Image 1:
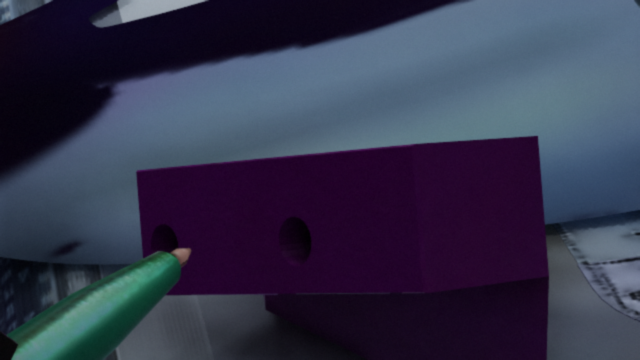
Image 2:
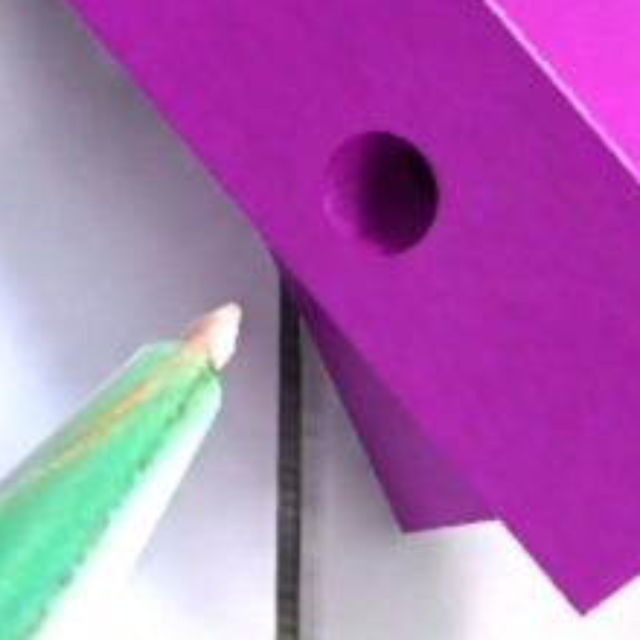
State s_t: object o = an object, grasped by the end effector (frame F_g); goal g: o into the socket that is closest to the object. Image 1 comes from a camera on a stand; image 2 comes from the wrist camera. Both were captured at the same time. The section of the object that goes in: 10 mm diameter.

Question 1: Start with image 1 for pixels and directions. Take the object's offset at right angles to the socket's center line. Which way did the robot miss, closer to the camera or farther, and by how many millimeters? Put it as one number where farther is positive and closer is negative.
-3 mm
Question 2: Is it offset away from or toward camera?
Toward
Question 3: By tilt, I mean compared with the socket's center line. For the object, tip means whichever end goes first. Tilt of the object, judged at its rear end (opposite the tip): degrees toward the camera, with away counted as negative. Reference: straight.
13.8°
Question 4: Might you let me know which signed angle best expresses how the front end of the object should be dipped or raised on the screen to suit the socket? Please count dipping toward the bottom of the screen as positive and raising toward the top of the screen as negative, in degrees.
+20.6°
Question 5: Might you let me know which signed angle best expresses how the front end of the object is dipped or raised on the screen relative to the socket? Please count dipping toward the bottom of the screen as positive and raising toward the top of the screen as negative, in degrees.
-20.6°
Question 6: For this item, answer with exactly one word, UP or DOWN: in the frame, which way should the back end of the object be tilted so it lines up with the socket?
UP
